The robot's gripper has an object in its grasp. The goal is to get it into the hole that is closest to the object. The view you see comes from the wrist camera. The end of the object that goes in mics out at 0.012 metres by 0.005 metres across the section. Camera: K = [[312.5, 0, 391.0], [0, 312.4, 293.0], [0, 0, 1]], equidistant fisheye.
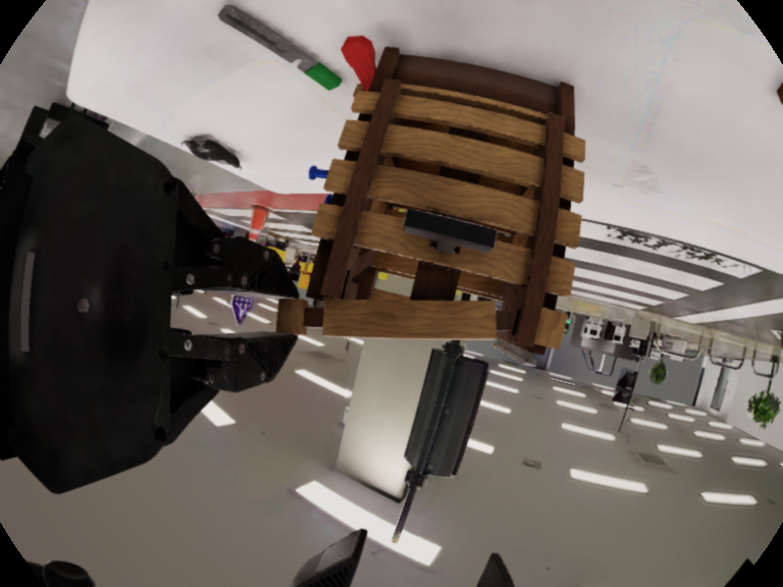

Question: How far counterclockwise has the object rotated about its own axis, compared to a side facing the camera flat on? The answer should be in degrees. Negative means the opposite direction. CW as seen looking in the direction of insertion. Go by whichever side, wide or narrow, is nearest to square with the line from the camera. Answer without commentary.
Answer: +8

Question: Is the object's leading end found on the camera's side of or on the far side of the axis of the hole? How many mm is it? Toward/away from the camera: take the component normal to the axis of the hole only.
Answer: Can't tell exactly from this view: somewhere between 2.0 mm to the camera's side and 8.0 mm to the far side. A closer look or another angle would help.

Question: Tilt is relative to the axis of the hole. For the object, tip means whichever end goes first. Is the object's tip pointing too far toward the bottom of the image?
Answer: No

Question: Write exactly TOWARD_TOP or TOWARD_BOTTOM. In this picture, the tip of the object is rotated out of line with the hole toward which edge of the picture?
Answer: TOWARD_TOP

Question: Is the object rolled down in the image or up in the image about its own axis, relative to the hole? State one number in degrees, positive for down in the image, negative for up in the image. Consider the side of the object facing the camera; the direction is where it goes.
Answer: -10

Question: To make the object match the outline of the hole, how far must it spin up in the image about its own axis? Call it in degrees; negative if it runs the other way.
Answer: -10
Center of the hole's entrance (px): (516, 322)
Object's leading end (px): (511, 320)
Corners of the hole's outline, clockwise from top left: (517, 310), (520, 310), (514, 334), (512, 334)
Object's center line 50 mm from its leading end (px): (427, 320)
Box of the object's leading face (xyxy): [509, 310, 512, 330]
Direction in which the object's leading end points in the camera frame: [0.99, 0.01, -0.11]
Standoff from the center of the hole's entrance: 3.6 mm
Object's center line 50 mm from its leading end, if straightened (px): (429, 300)
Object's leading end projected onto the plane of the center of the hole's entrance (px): (516, 321)
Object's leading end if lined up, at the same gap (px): (510, 321)
